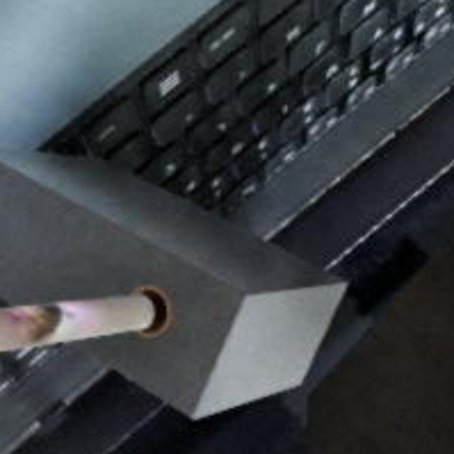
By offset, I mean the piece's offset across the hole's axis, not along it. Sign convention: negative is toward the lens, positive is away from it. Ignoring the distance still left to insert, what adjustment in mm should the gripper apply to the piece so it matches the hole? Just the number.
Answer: 5.7
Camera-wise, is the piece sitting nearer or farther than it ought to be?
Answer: nearer
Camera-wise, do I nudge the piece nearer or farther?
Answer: farther
